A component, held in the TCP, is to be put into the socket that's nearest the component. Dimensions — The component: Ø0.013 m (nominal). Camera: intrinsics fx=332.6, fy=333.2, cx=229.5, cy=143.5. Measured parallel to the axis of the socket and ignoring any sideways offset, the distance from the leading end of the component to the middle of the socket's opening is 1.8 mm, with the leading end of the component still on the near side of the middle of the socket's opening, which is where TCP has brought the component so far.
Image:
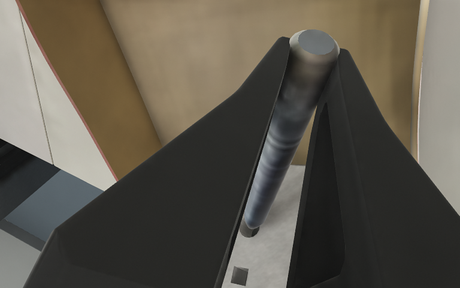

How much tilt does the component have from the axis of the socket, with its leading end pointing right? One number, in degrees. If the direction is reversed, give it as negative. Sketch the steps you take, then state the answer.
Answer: Leading end at [251, 224]
50 mm back along its center line: [262, 193]
If it were straight, that would be at [218, 198]
The difference has a component of 40.8 px right
At about 1.85 px/mm, that's 40.8 / 1.85 = 22.1 mm
Its rear end leans asin(22.1 / 50) = 26° that way, so its leading end points left
Answer: -26
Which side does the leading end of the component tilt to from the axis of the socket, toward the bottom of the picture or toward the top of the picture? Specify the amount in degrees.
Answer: Down, 1°
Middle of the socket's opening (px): [249, 226]
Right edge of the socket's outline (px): [259, 225]
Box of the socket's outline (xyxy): [239, 215, 259, 237]
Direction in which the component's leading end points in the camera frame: [-0.05, 0.52, 0.86]
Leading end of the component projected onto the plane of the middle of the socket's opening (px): [252, 224]
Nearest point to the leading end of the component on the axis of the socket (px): [248, 225]
